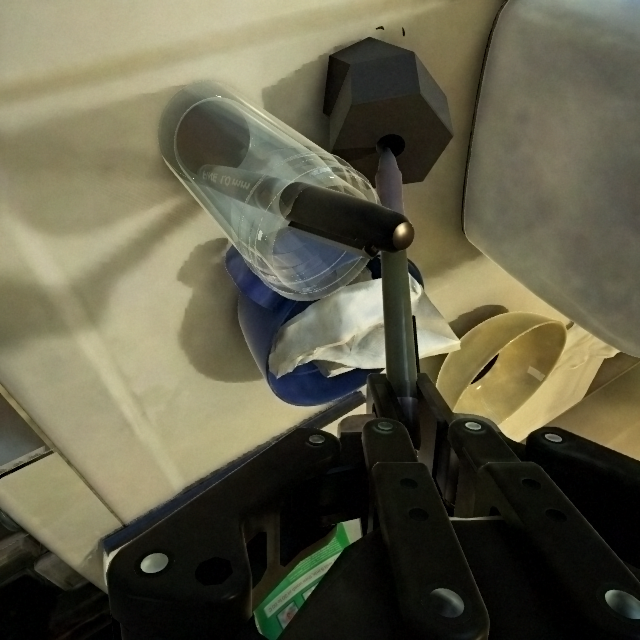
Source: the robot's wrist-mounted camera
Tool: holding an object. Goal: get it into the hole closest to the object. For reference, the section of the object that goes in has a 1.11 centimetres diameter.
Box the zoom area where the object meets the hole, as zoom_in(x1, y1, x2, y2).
zoom_in(330, 110, 430, 210)
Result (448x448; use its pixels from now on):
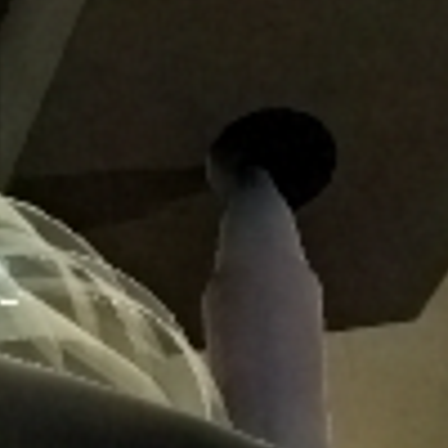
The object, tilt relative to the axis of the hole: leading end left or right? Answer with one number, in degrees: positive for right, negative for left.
0.8
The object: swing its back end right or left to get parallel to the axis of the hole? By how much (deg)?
right, 0.8°
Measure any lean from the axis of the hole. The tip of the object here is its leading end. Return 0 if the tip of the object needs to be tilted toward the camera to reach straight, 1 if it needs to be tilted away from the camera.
1
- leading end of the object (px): (253, 176)
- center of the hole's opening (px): (271, 163)
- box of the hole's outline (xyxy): [206, 108, 336, 215]
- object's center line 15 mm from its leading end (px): (261, 290)
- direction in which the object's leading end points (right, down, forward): [0.02, -0.89, 0.46]
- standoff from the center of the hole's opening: 2 mm
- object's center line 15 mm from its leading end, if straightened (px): (263, 283)
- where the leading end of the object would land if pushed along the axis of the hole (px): (252, 164)
